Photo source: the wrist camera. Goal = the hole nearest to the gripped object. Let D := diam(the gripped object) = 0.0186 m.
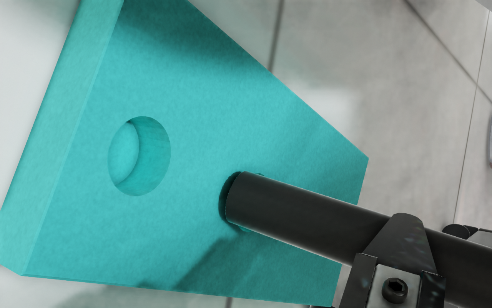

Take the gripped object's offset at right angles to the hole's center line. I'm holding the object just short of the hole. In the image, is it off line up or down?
up

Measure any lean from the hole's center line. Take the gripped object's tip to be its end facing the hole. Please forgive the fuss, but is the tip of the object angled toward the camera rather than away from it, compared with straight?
Yes

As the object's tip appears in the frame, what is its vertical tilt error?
Tip tilted up

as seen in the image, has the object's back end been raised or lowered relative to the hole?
it's been lowered.

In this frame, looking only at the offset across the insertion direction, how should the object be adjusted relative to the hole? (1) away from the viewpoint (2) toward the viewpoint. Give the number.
1
